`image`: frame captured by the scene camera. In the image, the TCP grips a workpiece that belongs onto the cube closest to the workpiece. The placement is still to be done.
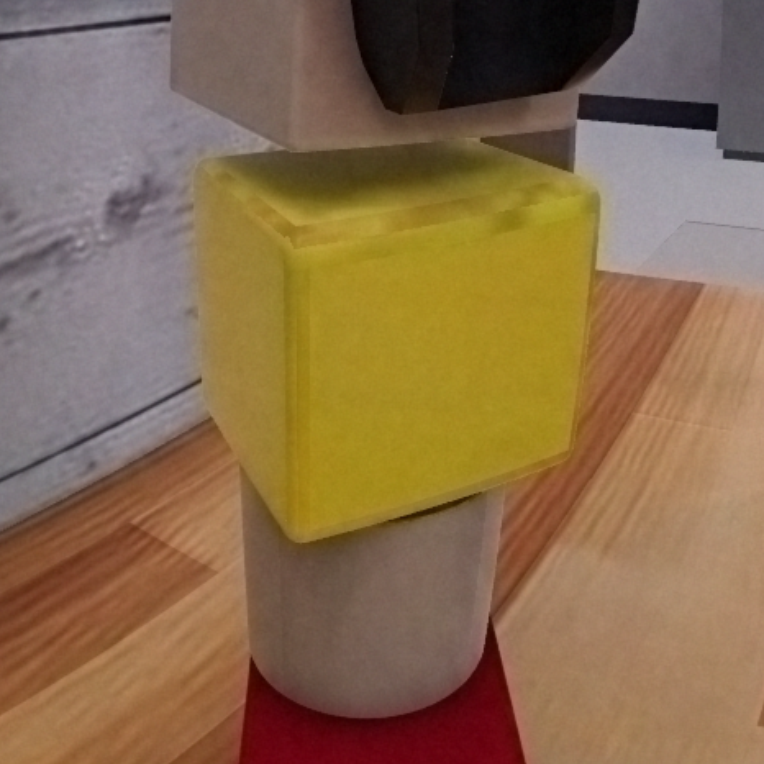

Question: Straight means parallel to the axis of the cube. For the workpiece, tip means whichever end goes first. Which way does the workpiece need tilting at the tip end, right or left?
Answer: Right

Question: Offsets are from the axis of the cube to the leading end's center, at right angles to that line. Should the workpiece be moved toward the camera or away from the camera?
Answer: toward the camera

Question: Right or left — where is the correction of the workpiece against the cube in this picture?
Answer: Right
